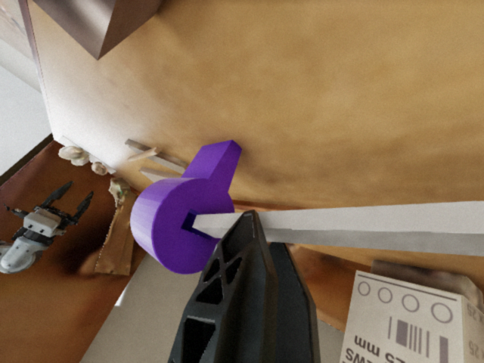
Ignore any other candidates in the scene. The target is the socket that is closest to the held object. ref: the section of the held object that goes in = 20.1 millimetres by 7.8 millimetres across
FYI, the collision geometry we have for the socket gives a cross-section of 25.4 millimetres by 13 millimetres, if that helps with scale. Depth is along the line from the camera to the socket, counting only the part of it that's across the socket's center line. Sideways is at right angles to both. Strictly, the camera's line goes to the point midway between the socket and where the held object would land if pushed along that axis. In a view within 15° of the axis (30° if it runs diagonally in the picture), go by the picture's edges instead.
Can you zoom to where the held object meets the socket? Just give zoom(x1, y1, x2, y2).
zoom(140, 130, 350, 340)
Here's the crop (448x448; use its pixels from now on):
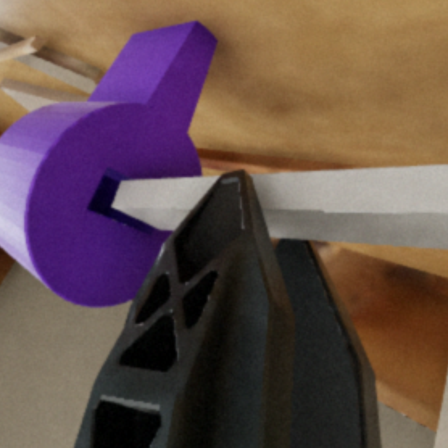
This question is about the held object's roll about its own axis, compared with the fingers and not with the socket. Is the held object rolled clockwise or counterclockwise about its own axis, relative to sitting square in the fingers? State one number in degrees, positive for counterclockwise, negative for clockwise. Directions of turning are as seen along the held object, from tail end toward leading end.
7
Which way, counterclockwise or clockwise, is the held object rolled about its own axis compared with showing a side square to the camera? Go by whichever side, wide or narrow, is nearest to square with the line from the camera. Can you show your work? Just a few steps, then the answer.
Across its leading end, its midline runs from (136, 219) to (145, 193)
Square to the camera, that would run from (140, 219) to (141, 192)
So it's rolled about 19° clockwise
Answer: Clockwise
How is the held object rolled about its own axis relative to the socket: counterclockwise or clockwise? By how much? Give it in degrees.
1° clockwise
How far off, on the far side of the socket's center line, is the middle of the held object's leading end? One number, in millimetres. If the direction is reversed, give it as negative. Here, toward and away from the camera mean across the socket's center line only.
0.3
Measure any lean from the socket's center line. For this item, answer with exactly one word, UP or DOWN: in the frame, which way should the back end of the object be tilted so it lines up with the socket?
DOWN
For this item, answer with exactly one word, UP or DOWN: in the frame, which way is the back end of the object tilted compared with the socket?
UP
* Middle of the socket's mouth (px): (130, 202)
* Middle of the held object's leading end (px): (141, 206)
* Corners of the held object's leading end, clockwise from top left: (119, 180), (168, 205), (160, 229), (110, 206)
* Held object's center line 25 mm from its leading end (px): (203, 207)
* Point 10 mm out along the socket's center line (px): (149, 209)
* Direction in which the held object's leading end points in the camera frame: [-0.76, 0.14, 0.63]
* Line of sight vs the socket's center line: 35°
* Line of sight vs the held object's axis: 39°
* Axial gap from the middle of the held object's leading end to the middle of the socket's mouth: 5.1 mm
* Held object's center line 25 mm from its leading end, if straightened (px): (197, 225)
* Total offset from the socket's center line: 0.3 mm
